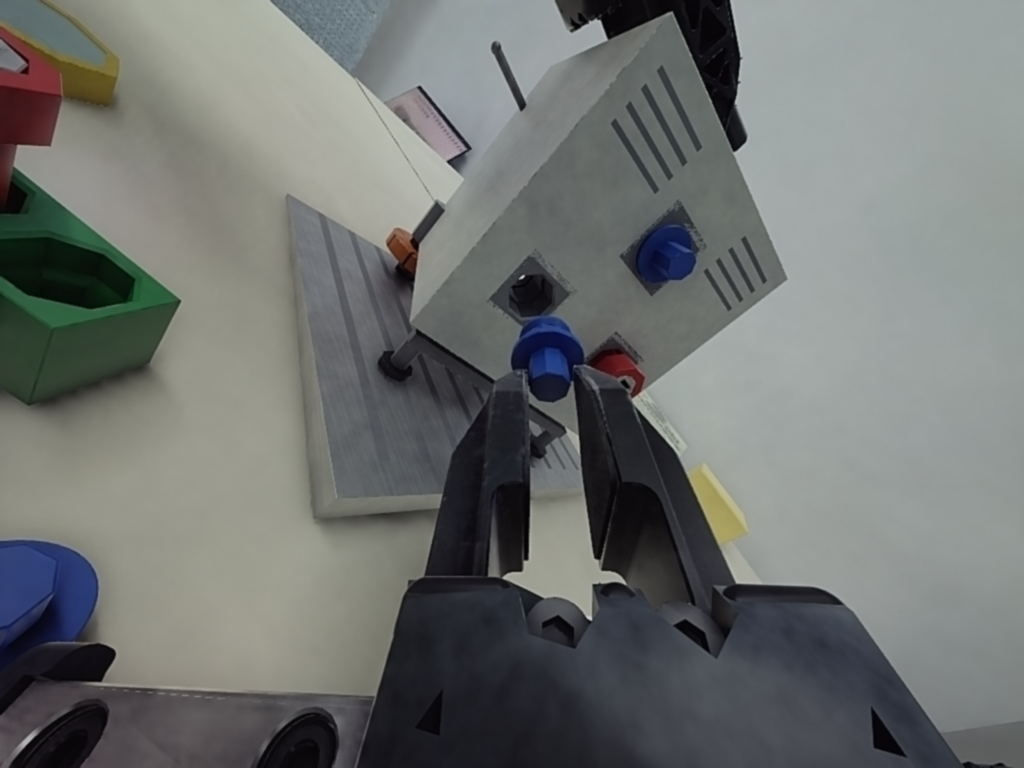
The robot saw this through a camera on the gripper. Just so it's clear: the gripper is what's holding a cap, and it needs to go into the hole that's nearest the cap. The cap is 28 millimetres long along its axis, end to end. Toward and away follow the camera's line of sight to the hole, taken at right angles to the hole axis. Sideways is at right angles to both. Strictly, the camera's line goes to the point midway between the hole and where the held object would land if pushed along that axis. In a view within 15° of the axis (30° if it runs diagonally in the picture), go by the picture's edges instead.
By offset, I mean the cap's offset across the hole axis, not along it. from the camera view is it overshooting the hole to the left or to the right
to the left

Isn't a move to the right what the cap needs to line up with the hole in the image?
Yes

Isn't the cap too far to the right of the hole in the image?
No

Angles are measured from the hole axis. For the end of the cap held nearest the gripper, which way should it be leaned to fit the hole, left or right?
right

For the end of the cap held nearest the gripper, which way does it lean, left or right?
left
